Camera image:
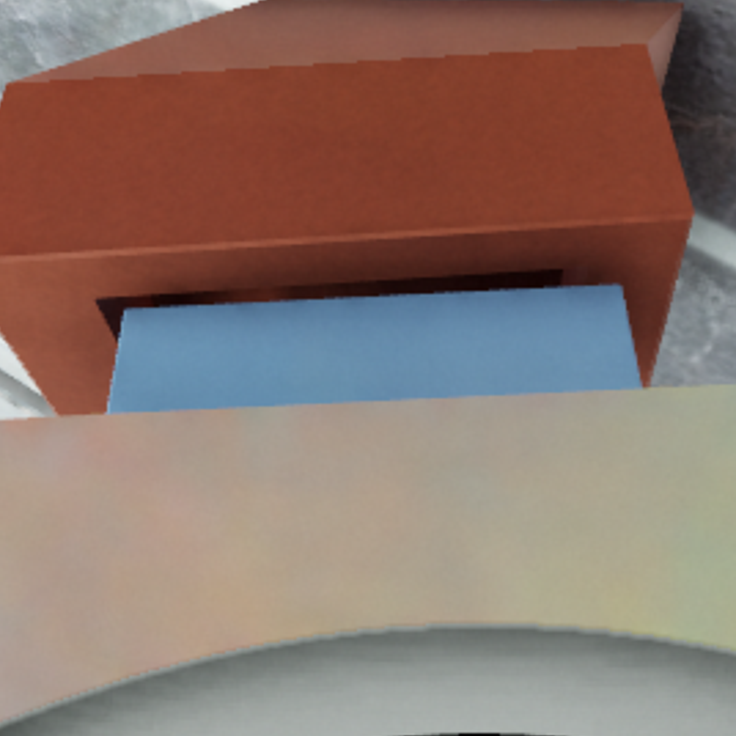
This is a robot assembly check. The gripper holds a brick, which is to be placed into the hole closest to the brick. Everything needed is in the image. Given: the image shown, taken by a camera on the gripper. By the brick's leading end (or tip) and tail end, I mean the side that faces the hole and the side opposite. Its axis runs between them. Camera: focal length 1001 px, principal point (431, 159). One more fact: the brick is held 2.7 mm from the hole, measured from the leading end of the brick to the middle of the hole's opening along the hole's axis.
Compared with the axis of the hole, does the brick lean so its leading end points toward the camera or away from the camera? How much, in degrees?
Toward, 1.2°

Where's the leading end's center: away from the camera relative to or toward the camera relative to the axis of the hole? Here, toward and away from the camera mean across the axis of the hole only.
Toward

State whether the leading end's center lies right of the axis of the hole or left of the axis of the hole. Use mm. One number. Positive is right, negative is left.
3.8
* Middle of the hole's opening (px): (353, 347)
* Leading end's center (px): (380, 356)
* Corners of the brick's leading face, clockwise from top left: (123, 308), (621, 283), (593, 396), (174, 418)
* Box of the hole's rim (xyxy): [93, 267, 587, 414]
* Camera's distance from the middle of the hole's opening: 14.6 cm
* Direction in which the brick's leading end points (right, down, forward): [-0.05, -0.76, 0.64]
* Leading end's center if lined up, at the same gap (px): (353, 363)
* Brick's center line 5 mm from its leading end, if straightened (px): (380, 388)
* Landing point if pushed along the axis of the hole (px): (379, 339)
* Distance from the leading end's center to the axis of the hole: 4.3 mm
